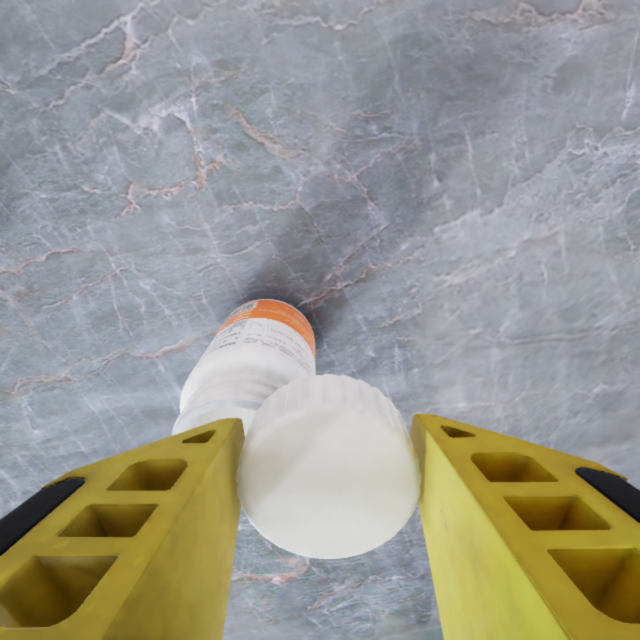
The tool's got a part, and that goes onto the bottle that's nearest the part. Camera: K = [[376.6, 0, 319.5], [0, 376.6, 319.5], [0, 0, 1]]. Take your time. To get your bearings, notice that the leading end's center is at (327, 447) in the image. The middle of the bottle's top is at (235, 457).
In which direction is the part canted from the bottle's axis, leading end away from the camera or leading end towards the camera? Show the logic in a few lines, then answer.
If it were straight, the part would be seen about 39° from end-on
It's seen about 35° from end-on
Its rear end leans 39 - 35 = 4° towards the camera, so its leading end points away from the camera
=> away
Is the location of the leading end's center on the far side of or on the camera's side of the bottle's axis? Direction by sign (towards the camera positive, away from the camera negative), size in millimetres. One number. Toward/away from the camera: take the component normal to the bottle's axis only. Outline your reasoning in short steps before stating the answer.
Leading end at (327, 447), bottle at (235, 457)
Gap along the axis ≈ 3.2 mm
Pushed straight on, it lands at (327, 439)
Its miss has a component of 26.5 px towards the camera
Scale that way ≈ 3.07 px/mm
Offset = 26.5 / 3.07 = 8.6 mm
=> 8.6
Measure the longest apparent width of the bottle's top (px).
133
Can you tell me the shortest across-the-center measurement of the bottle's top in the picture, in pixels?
108
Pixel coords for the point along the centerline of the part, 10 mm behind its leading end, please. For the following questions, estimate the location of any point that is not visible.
(328, 473)
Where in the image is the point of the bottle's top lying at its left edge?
(167, 450)
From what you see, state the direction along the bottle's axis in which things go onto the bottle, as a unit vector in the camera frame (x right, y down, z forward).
[-0.02, -0.34, 0.94]
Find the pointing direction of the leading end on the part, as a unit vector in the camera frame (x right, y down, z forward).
[0.01, -0.28, 0.96]
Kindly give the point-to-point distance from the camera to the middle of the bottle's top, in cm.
11.1 cm
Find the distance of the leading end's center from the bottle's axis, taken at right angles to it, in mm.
25.4
